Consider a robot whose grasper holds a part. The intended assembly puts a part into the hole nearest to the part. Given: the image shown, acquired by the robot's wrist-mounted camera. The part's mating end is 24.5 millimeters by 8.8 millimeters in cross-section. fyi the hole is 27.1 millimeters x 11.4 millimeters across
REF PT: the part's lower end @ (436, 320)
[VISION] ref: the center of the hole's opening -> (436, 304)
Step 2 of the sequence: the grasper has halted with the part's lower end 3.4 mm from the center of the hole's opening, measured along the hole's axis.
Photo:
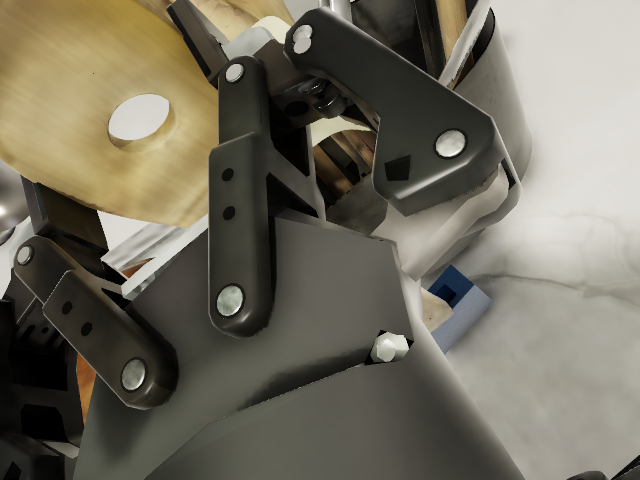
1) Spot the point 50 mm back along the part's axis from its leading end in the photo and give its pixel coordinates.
(406, 300)
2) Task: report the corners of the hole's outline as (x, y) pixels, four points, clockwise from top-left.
(444, 283), (456, 294), (428, 325), (416, 314)
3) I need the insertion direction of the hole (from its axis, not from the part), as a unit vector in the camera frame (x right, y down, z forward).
[0.50, 0.33, 0.80]
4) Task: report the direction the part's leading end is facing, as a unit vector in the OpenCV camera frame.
[0.51, 0.33, 0.80]
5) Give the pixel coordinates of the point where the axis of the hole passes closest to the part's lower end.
(434, 303)
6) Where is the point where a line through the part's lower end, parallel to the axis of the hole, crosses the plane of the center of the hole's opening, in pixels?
(438, 321)
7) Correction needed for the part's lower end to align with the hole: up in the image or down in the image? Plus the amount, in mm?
Up, 11 mm
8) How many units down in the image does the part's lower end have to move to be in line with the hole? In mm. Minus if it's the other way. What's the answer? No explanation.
-11
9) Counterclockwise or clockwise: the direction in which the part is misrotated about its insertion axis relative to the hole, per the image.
clockwise
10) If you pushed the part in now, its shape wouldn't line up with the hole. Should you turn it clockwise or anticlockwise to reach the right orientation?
Turn it anticlockwise.
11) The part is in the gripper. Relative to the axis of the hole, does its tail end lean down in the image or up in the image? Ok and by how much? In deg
0°
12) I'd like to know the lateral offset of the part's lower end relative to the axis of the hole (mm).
11 mm
